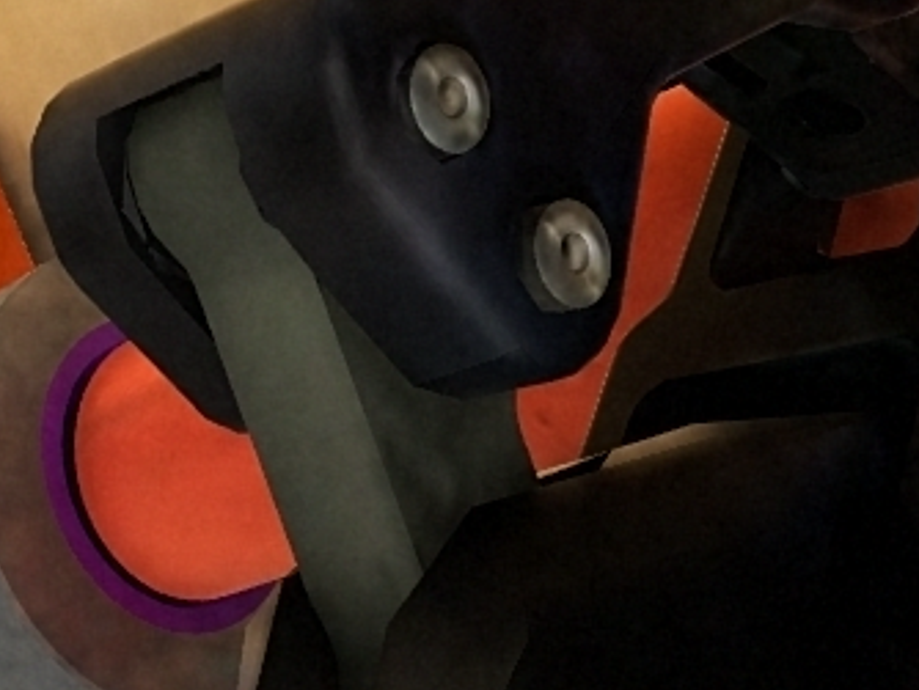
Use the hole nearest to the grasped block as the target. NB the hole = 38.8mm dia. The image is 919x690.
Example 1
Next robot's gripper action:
Swing the grasped block's tail end 3 degrees toward the top of the picture and 4 degrees away from the viewer, pivoting on its leading end. Then slide it straight in.
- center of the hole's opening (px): [175, 468]
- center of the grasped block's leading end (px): [184, 463]
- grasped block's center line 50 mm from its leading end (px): [443, 363]
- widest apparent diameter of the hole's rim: 279 px
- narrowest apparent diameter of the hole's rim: 202 px
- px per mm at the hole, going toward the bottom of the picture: 7.2
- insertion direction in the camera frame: [-0.75, 0.44, 0.49]
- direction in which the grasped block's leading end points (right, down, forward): [-0.74, 0.38, 0.55]
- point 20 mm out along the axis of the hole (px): [273, 422]
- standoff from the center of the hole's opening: 2.3 mm
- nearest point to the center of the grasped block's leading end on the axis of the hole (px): [186, 463]
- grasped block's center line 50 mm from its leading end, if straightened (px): [449, 337]
